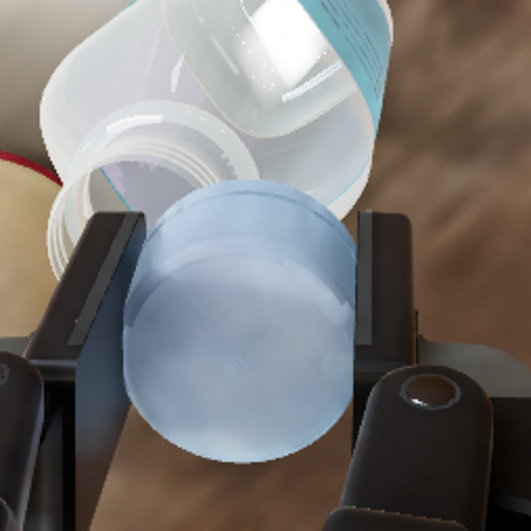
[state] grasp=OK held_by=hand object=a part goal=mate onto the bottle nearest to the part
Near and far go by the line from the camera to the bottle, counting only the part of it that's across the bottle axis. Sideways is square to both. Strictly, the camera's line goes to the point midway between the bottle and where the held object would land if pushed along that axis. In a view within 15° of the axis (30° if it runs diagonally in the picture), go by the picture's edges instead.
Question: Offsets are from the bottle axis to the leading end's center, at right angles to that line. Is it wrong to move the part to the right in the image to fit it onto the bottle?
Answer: Yes
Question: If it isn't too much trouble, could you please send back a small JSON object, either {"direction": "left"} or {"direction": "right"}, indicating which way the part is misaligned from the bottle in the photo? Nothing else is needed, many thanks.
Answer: {"direction": "right"}
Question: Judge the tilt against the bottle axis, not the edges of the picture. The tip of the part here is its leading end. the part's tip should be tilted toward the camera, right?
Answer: no
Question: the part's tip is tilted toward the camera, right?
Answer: yes
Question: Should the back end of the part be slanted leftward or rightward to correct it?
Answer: It should be slanted leftward.
